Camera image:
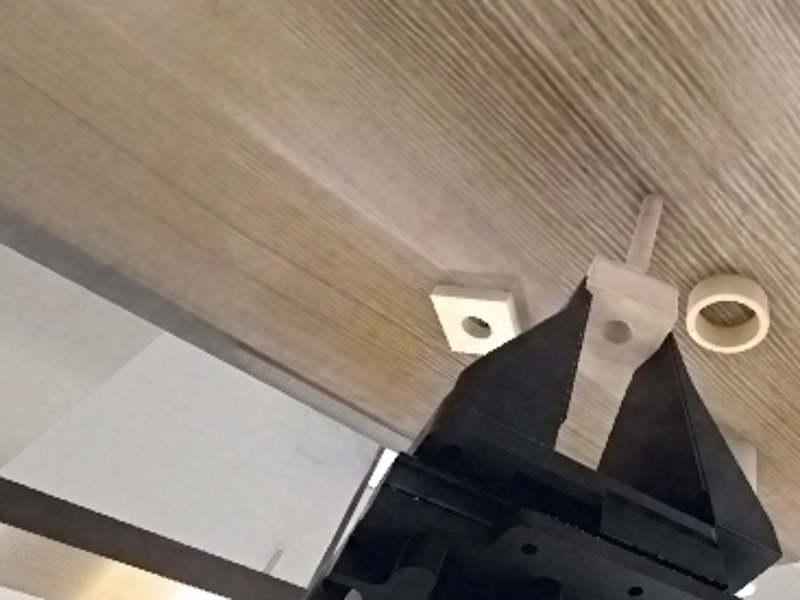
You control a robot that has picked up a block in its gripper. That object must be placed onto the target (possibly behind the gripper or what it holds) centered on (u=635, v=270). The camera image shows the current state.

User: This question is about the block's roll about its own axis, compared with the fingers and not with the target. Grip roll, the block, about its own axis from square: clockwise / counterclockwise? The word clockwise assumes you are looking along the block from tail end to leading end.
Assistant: counterclockwise
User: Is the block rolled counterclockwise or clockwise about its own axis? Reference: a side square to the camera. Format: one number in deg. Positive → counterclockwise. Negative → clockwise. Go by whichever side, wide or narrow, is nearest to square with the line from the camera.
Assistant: -14
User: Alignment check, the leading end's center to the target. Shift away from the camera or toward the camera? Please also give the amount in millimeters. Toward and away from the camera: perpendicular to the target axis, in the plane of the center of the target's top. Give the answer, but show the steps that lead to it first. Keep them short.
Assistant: Leading end at (622, 301), target at (635, 270)
Gap along the axis ≈ 21.7 mm
Pushed straight on, it lands at (632, 263)
Its miss has a component of 5.9 px toward the camera
Scale that way ≈ 2.1 px/mm
Offset = 5.9 / 2.1 = 2.8 mm
=> away, 2.8 mm
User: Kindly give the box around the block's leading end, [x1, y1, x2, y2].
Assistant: [567, 252, 681, 343]
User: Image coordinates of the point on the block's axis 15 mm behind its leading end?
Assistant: (617, 331)
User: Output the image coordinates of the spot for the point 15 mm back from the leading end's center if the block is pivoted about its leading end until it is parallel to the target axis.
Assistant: (614, 332)
